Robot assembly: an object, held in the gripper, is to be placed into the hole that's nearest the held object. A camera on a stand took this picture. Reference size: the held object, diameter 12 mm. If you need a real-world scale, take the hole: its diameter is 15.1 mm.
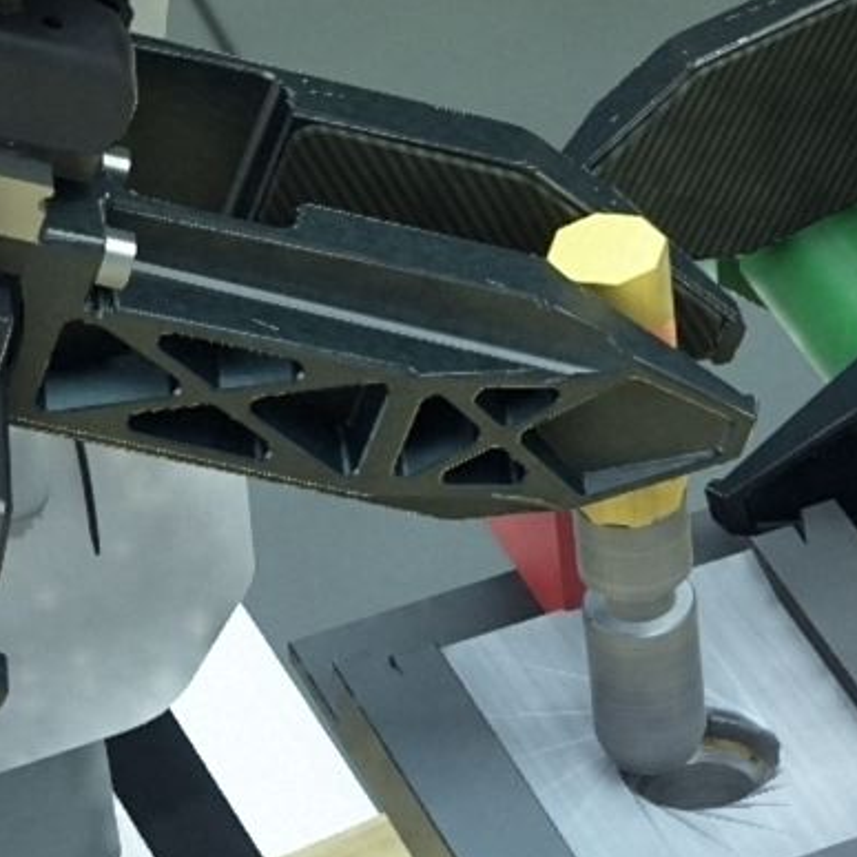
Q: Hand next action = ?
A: Shift the object 4.7 mm right and 1.6 mm to the near side. Then slide it straight in.
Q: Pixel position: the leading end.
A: [652, 745]
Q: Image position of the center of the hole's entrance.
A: [697, 756]
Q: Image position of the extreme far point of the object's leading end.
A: [649, 711]
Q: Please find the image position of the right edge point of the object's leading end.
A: [703, 740]
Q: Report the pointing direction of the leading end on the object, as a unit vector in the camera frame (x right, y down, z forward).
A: [0.08, 0.76, 0.64]
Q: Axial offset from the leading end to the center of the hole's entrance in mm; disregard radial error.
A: 0.9 mm
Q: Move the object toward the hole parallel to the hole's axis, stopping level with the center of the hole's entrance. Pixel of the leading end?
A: [652, 751]
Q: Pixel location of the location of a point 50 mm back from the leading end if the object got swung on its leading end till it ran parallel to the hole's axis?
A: [617, 371]
